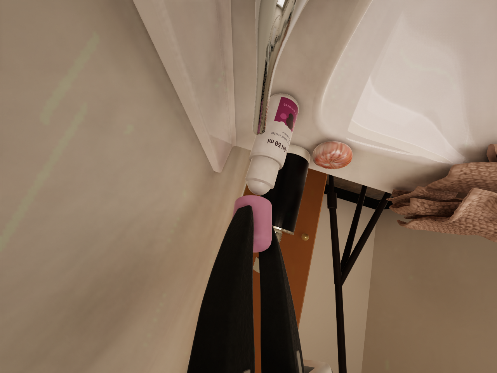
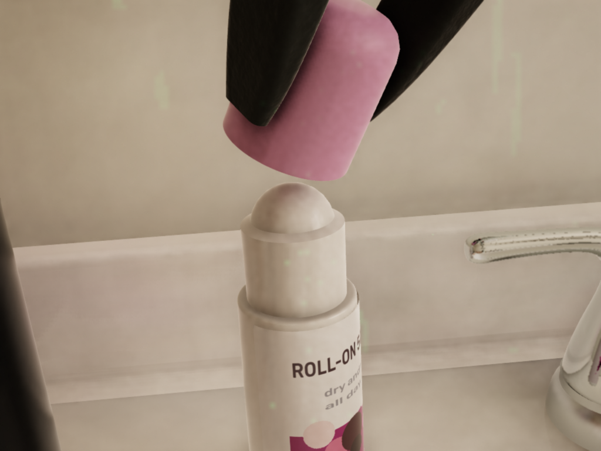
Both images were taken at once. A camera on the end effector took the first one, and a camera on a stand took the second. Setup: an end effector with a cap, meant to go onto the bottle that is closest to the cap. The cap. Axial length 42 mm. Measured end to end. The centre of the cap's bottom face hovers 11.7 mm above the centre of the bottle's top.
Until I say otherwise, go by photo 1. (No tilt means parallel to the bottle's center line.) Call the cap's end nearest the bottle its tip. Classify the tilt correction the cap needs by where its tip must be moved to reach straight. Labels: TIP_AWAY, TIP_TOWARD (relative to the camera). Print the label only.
TIP_TOWARD
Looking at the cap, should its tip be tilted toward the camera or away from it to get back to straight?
toward
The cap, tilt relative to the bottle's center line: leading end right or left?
left
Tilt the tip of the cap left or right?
Right
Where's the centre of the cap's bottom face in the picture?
[252, 205]
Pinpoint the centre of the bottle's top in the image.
[256, 194]
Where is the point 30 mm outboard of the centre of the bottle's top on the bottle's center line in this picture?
[247, 223]
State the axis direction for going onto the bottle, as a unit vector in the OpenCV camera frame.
[0.29, -0.93, 0.24]
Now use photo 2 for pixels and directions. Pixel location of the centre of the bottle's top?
[290, 184]
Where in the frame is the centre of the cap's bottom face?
[286, 144]
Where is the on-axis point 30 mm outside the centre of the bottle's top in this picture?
[283, 77]
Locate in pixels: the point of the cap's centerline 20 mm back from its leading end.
[312, 79]
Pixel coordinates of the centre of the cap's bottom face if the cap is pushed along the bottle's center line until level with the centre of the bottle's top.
[288, 185]
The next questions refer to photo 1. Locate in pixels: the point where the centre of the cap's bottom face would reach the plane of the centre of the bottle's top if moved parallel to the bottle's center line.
[256, 194]
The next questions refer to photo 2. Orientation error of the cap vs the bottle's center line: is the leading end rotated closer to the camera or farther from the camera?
farther
